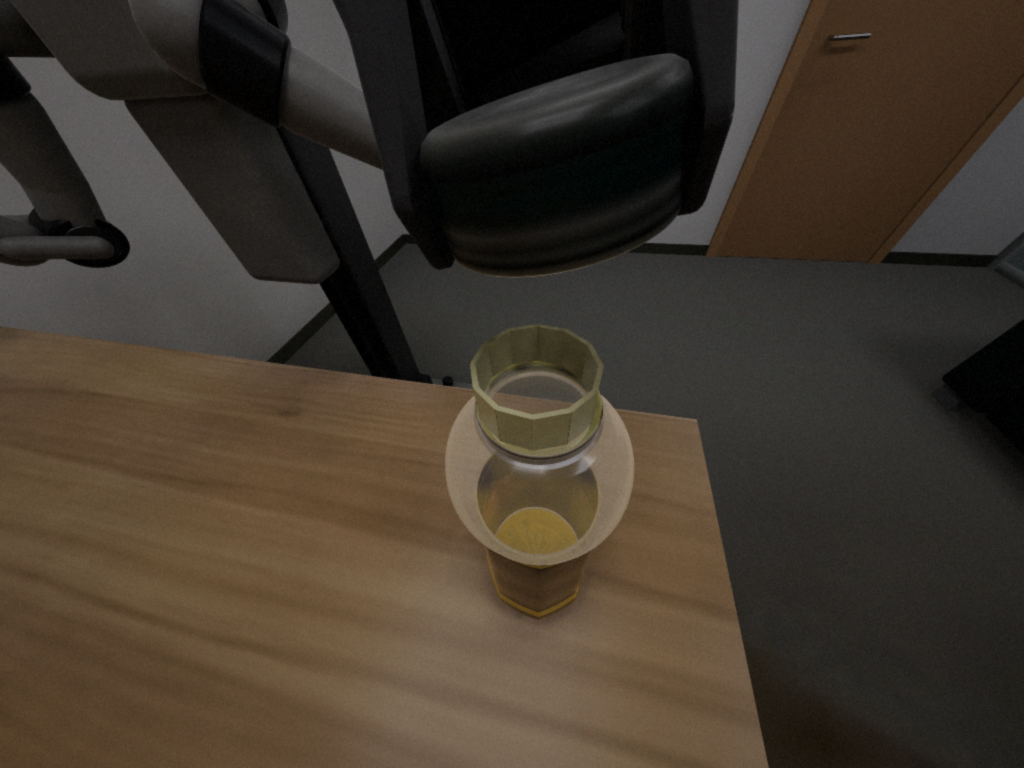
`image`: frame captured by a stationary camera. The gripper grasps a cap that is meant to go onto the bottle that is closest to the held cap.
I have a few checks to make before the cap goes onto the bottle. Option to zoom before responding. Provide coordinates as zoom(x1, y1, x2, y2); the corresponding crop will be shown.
zoom(340, 10, 800, 470)
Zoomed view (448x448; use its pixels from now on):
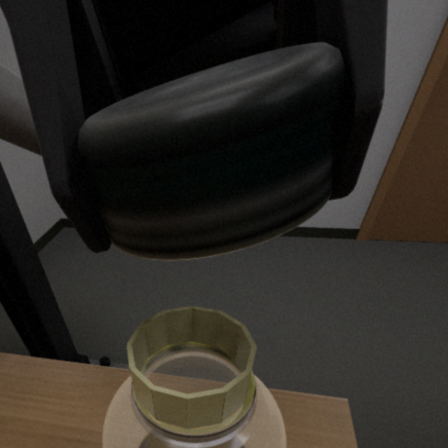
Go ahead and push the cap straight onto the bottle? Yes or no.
No. Tilt the cap's rear end 10.4° right, pivoting on its lower end. Move the cap 0.0041 m left and 0.0030 m toward the camera. Then push it straight on.
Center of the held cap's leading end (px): (211, 205)
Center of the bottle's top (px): (190, 345)
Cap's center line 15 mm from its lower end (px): (199, 106)
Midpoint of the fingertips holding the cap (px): (204, 197)
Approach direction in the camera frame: [0.06, 0.67, 0.74]
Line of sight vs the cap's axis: 70.5°
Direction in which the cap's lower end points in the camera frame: [0.24, 0.67, 0.70]
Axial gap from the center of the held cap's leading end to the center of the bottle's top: 0.0354 m
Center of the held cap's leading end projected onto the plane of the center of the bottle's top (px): (205, 338)
